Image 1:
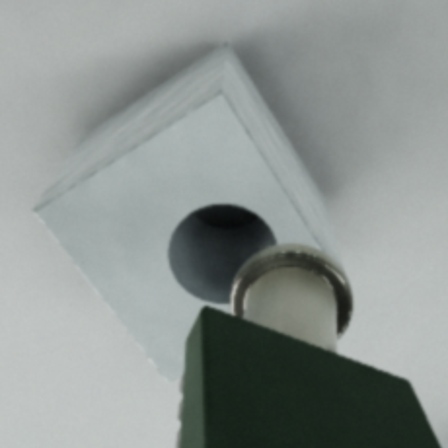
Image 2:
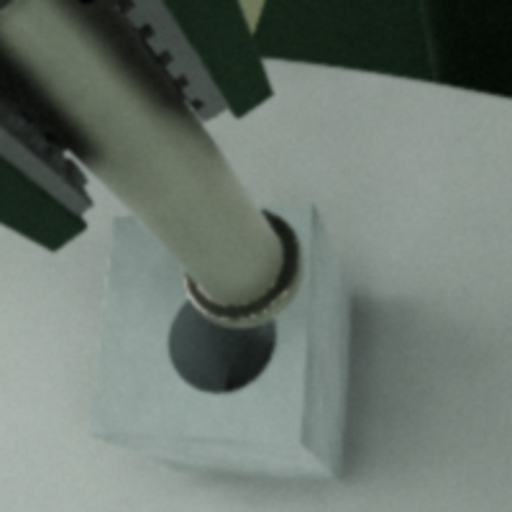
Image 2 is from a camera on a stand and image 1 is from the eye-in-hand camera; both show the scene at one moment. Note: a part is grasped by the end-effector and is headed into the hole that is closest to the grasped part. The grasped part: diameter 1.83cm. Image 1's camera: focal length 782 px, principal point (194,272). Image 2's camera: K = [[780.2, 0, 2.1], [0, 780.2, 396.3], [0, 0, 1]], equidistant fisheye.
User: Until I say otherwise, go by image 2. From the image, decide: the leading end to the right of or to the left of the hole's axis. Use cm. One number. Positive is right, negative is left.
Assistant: +1.4
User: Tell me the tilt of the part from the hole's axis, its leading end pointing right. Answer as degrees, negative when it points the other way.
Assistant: +3
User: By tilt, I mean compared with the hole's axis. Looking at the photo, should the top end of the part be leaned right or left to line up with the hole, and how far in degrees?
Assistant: Right, 3°
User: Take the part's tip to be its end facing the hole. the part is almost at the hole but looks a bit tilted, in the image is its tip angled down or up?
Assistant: its tip is angled down.
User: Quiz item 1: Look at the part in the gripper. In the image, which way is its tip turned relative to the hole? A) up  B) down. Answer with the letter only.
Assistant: B
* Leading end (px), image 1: (291,296)
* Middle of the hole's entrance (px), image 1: (223,255)
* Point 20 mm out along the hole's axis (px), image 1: (220,305)
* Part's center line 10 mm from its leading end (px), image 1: (289,328)
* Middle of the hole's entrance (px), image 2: (221,337)
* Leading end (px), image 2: (246,272)
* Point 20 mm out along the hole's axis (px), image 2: (185,302)
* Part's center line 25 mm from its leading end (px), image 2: (178,185)
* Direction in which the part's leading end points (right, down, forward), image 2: [0.58, 0.29, 0.76]
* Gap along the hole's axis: 3.1 cm
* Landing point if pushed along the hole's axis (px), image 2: (291,335)
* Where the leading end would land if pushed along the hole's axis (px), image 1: (282,219)
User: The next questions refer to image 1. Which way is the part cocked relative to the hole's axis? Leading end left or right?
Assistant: Right
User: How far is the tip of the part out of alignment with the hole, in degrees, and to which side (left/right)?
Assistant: 5 degrees, right
